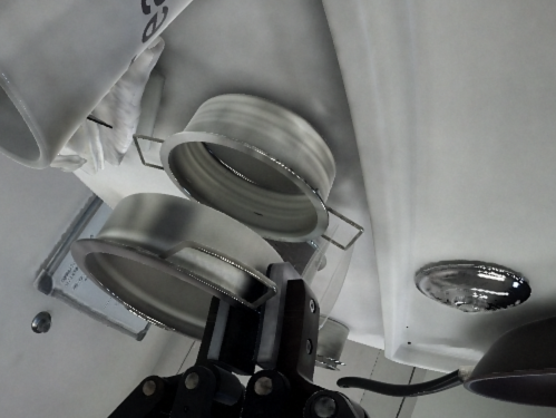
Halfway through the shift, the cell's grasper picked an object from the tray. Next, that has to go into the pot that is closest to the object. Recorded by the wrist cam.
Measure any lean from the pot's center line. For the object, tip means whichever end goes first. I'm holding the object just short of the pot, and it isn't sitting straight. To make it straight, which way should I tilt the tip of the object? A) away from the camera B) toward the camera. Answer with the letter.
B

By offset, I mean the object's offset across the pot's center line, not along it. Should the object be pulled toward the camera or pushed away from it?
pushed

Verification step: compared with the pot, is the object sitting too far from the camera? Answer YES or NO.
NO

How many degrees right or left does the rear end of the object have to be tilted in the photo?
2.9° left.

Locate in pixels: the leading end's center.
(199, 251)

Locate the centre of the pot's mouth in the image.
(239, 196)

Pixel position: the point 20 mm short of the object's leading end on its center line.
(181, 288)

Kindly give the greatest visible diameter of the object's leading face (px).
186

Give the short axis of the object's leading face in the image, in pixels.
76

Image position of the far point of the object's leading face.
(187, 278)

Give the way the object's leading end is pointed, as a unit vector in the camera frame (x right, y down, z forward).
[0.32, -0.69, 0.65]

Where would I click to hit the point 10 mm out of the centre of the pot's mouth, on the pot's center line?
(231, 212)

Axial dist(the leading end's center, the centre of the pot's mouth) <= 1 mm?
No

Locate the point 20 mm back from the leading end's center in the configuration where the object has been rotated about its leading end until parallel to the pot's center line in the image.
(179, 289)

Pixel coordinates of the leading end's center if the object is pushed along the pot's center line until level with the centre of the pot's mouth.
(236, 181)
